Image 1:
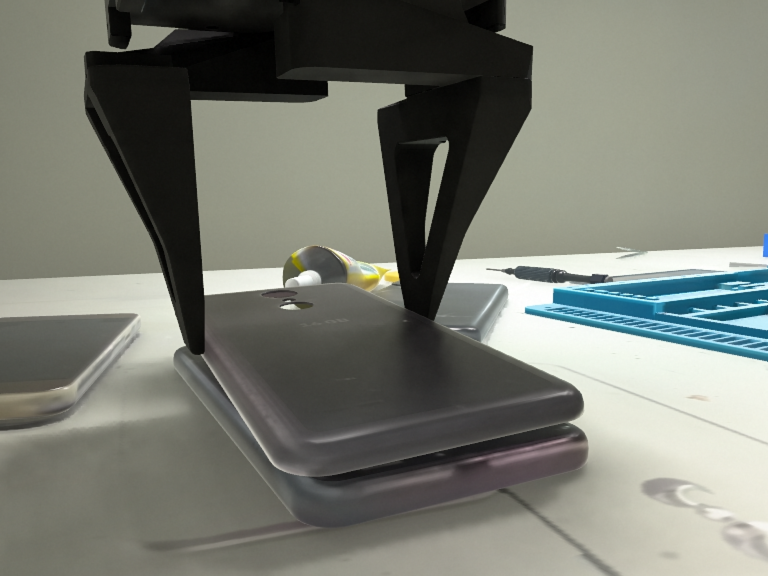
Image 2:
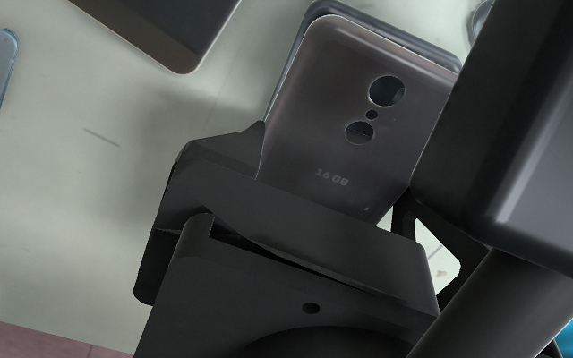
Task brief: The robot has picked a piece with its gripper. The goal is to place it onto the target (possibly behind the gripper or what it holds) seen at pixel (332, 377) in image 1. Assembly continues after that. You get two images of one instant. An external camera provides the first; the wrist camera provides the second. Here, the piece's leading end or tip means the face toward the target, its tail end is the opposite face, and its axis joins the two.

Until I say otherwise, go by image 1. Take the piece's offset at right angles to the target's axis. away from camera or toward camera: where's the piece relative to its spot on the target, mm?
toward camera, 0.8 mm
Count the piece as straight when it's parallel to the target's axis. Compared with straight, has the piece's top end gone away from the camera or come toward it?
Toward
